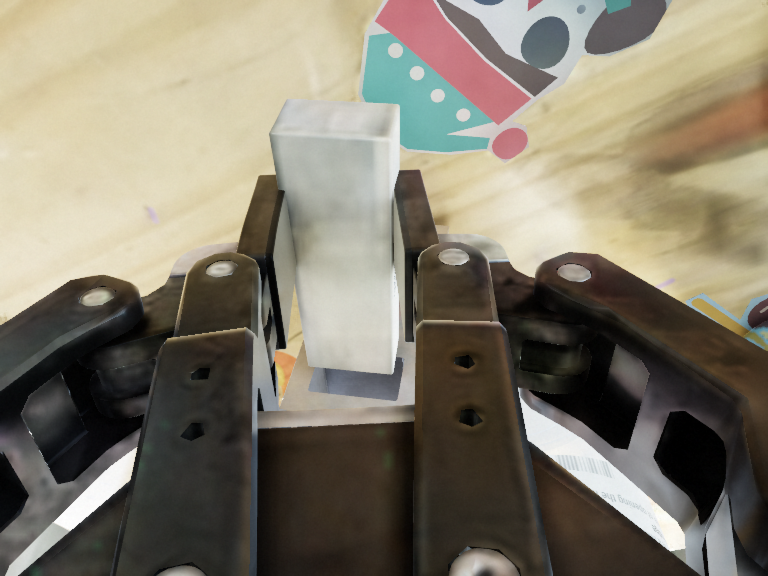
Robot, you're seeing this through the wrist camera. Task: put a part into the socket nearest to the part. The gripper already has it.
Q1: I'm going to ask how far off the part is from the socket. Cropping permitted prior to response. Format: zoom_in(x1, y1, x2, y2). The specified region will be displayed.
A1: zoom_in(150, 50, 530, 430)
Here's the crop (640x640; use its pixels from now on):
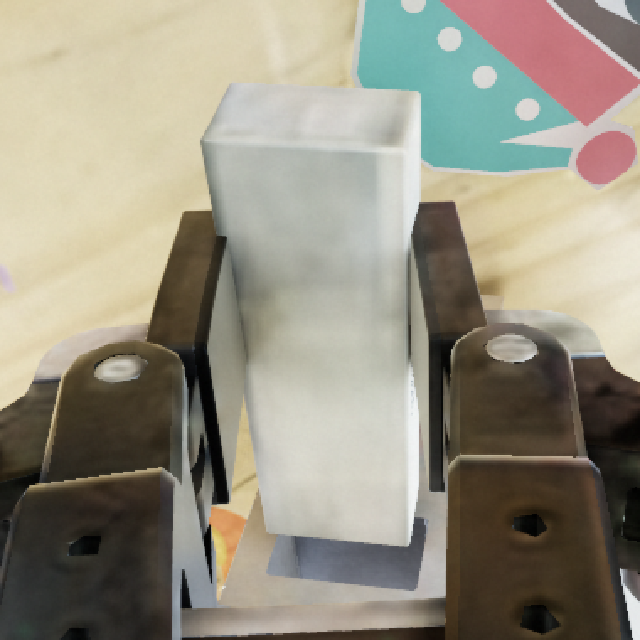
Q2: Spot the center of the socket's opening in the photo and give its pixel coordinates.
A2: (349,546)
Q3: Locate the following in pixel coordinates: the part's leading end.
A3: (344,507)
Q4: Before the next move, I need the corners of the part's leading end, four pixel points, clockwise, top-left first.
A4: (284,469), (419,481), (409,548), (265,534)
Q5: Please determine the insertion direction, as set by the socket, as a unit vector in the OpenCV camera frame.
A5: [0.03, 0.73, 0.68]
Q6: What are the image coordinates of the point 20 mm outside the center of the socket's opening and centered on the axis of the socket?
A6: (340,465)
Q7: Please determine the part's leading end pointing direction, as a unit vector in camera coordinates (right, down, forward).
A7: [0.01, 0.71, 0.71]
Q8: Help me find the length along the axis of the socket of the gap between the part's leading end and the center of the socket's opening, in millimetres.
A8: 3.1 mm
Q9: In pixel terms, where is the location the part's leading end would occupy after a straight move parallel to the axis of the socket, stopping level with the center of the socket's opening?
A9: (345,518)
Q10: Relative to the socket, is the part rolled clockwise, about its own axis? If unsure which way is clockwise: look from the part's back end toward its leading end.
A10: no
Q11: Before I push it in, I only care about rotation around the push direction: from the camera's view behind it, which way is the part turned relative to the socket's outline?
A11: Counterclockwise
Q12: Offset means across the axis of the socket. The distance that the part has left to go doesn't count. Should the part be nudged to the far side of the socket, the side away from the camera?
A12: No
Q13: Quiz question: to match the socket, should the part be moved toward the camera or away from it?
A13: Toward it
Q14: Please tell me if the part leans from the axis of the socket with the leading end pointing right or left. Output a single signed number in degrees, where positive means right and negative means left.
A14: -1
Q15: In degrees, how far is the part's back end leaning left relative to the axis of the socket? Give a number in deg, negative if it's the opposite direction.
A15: -1
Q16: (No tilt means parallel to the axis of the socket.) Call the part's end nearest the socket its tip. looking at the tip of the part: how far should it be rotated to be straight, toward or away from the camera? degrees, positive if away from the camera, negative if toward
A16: -2°
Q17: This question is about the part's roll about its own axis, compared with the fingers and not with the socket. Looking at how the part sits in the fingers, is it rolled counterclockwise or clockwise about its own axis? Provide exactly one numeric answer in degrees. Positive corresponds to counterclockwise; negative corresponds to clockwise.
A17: -11
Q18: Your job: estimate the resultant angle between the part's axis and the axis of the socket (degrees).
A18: 2°
